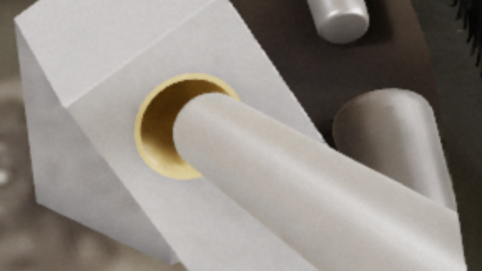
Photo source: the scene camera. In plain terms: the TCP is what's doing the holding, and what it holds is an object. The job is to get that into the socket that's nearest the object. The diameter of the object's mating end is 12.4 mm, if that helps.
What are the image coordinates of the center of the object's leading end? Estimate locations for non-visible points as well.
(206, 128)
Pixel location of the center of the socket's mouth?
(189, 126)
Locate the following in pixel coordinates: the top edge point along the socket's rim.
(192, 78)
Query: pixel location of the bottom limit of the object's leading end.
(205, 165)
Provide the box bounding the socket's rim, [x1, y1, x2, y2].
[140, 78, 238, 173]
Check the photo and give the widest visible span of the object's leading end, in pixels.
79
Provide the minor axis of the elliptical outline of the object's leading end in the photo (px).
69
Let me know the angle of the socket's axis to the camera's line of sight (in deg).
27
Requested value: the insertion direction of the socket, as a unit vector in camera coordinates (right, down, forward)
[-0.13, -0.32, 0.94]
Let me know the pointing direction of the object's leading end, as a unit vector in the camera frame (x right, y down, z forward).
[-0.26, -0.23, 0.94]
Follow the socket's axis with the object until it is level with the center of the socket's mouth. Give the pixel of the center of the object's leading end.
(186, 103)
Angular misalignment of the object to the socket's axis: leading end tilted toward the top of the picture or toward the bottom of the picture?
Down
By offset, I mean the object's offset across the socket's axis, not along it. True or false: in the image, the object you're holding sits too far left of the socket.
True
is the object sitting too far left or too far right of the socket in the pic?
too far left
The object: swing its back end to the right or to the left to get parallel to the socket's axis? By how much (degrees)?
8 degrees left
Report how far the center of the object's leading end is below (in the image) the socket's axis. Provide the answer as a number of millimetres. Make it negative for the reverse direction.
-3
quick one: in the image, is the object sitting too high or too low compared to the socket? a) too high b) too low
a
